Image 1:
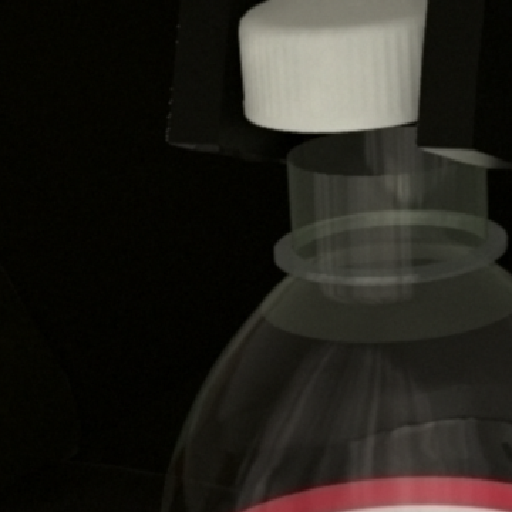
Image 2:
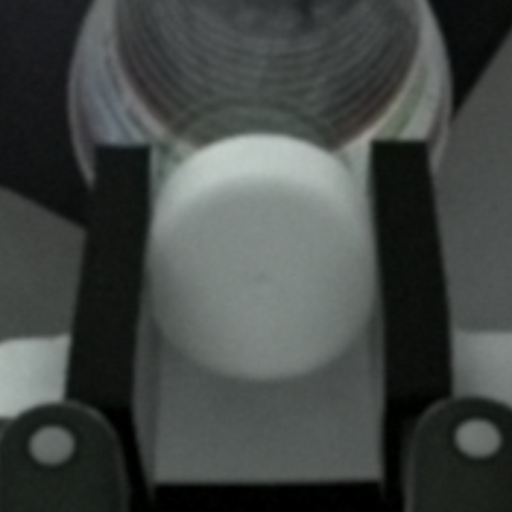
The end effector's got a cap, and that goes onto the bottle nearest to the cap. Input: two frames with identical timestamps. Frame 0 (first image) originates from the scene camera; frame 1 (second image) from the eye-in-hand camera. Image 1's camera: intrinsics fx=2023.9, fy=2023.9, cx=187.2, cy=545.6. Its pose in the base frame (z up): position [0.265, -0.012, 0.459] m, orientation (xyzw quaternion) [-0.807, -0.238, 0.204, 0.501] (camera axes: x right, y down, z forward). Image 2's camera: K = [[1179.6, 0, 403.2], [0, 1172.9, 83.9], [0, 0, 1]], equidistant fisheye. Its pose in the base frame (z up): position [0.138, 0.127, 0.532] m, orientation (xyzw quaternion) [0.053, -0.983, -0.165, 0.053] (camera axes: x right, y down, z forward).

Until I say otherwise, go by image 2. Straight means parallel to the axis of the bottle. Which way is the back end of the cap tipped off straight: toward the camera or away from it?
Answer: The back end is tipped toward the camera.

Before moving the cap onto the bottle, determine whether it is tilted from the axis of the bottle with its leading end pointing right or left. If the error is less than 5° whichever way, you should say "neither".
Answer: neither

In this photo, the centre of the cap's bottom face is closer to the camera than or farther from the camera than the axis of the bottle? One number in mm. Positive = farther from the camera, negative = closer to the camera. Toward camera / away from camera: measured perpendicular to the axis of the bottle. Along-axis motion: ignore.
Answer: -1.7

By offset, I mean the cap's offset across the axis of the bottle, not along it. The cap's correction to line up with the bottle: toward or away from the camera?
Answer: Away

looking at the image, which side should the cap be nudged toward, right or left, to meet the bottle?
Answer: left

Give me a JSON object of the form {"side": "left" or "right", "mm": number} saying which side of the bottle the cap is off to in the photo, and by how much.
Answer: {"side": "right", "mm": 2.1}
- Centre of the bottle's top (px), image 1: [390, 239]
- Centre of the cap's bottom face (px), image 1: [360, 99]
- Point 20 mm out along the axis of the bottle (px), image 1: [381, 75]
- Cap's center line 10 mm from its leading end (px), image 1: [353, 14]
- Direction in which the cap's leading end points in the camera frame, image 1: [0.12, 0.89, 0.44]
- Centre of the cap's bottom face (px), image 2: [263, 242]
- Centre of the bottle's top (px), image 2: [249, 194]
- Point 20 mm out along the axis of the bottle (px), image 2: [244, 263]
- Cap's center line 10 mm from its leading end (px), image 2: [262, 279]
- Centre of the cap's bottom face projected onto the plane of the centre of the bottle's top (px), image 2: [265, 183]
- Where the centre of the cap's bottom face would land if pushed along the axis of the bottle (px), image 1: [368, 241]
